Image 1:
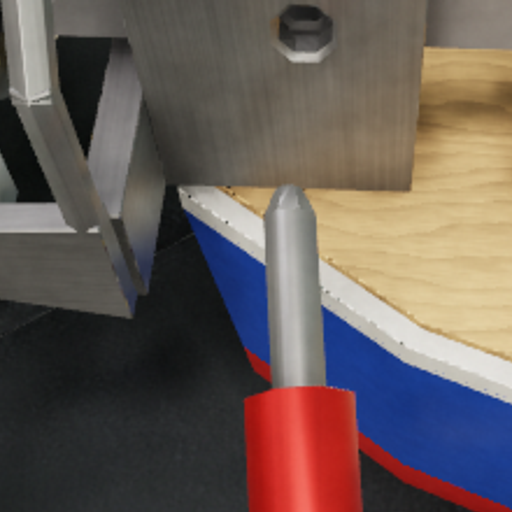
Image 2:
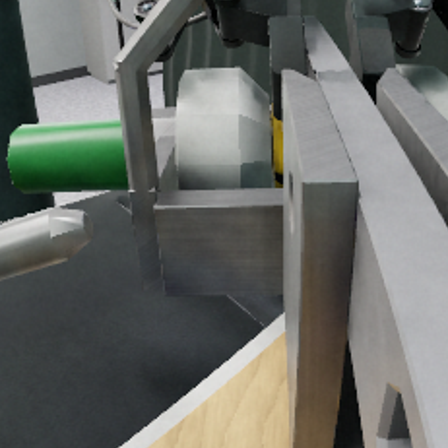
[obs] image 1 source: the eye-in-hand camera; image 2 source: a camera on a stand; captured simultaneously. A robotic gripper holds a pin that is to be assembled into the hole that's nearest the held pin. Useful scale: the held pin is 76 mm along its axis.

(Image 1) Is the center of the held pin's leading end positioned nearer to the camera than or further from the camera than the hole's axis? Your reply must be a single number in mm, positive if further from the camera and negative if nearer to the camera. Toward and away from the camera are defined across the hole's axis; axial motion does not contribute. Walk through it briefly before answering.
Image 1: leading end at (288, 190), hole at (304, 33)
Image 2: leading end at (89, 224), hole at (292, 207)
Let g be the gap along the axis, d the offset away from image 1's camera, and s the offset to the right in image 1
s ≈ 0.0 mm
In image 1 it looks 22.0 mm out along the axis: 0.66 g + 0.76 d = 22.0
In image 2 it looks 30.9 mm out along the axis: 1.0 g + 0.02 d - 0.03 s = 30.9
Solving: g = 30.9 mm, d = 2.2 mm
=> 2.2
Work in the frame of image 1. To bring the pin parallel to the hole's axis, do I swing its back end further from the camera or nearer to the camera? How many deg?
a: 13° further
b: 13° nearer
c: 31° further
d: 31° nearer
b
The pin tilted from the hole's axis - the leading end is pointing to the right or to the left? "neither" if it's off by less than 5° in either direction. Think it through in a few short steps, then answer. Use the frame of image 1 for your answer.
Leading end at (288, 190)
30 mm back along its center line: (298, 378)
If it were straight, that would be at (271, 358)
The difference has a component of 30.2 px to the right
At about 6.93 px/mm, that's 30.2 / 6.93 = 4.4 mm
Its back end leans asin(4.4 / 30) = 8° that way, so its leading end points to the left
=> Left
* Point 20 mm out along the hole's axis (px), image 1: (295, 125)
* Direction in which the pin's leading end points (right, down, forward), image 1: [-0.06, -0.98, 0.17]
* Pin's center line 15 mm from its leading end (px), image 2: (7, 250)
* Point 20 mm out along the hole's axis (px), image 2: (155, 211)
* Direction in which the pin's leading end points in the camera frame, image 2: [0.95, -0.29, -0.12]
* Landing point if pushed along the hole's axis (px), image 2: (292, 220)
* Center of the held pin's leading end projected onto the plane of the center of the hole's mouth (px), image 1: (303, 44)
